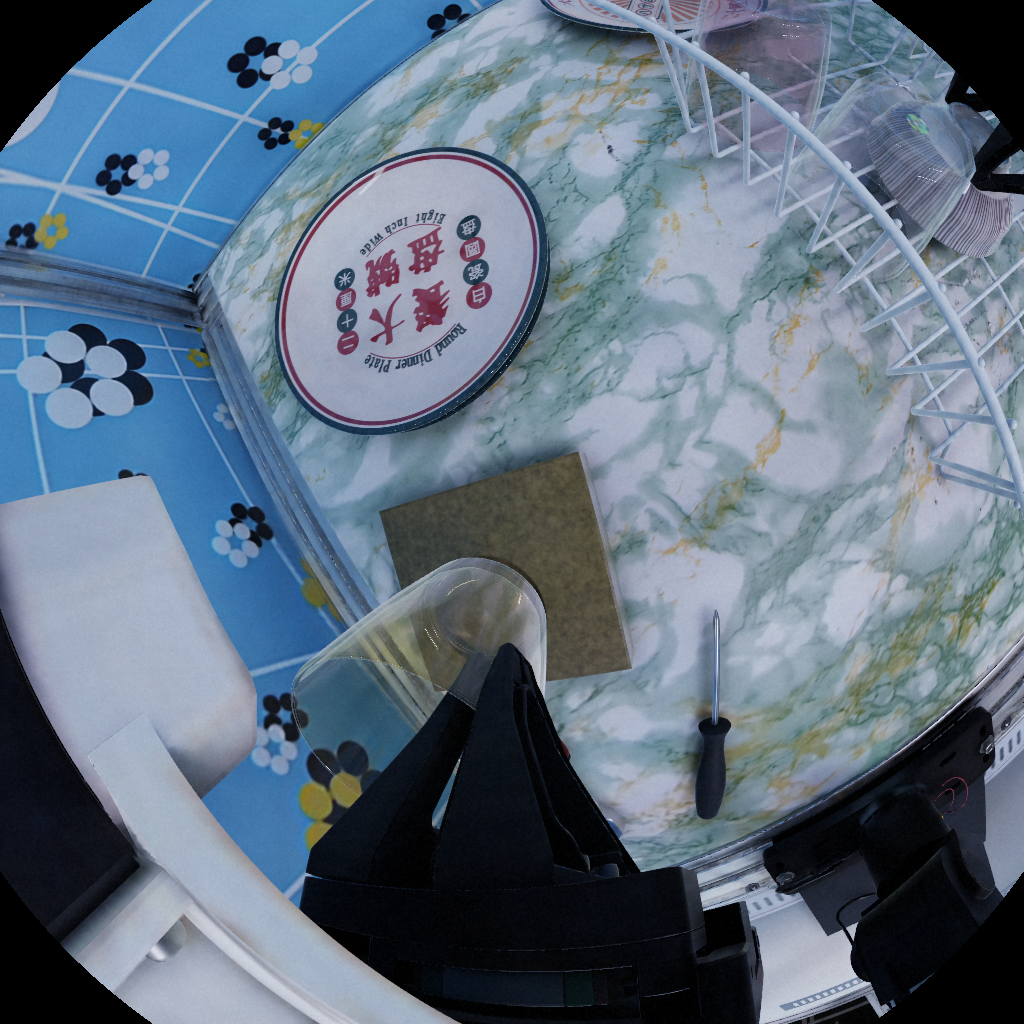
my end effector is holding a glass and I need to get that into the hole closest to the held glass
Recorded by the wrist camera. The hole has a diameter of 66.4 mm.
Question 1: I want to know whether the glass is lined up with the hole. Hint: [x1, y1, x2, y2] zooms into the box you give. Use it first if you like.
[270, 420, 600, 750]
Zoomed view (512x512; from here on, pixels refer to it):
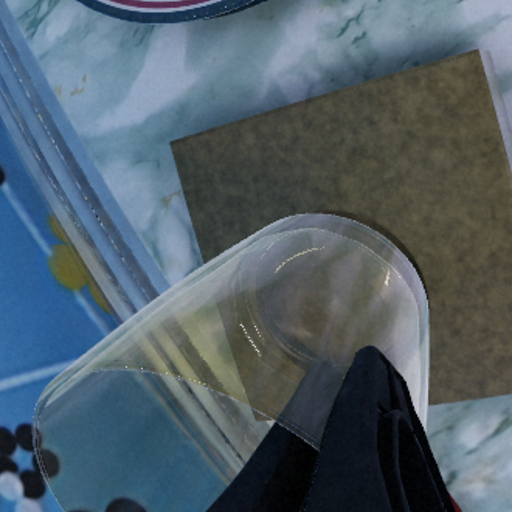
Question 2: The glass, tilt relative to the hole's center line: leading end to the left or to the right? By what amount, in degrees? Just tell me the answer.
Left, 4°
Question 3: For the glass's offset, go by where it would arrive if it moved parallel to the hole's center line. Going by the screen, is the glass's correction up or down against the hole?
The correction is down on the screen.
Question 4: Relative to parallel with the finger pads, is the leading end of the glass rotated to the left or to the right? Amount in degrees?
Right, 4°
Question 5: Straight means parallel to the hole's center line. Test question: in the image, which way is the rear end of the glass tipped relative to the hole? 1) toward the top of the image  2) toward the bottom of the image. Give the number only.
2
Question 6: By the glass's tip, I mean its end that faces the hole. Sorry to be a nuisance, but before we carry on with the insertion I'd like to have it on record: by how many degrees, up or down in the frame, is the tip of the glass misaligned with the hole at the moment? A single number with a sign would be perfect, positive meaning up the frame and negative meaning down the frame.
+11°
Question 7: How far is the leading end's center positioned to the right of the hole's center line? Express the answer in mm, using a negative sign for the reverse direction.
9.4
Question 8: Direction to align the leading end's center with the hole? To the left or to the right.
Left
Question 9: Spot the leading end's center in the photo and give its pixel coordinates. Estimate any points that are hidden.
[330, 302]
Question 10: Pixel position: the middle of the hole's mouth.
[338, 301]
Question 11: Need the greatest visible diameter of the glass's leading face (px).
197 px
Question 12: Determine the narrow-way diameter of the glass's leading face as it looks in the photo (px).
159 px
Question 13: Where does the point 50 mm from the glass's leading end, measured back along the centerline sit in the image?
[273, 404]
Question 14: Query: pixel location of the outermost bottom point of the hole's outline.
[339, 383]
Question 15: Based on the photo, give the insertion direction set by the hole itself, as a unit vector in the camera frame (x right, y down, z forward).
[0.30, -0.11, 0.95]
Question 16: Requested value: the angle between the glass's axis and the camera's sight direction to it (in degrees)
36°
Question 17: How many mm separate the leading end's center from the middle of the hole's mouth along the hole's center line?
31.2 mm
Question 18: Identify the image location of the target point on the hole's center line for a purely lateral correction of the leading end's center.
[303, 332]
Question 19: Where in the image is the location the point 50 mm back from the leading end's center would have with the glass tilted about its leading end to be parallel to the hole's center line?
[254, 367]
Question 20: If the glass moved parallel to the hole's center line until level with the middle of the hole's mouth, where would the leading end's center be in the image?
[363, 272]
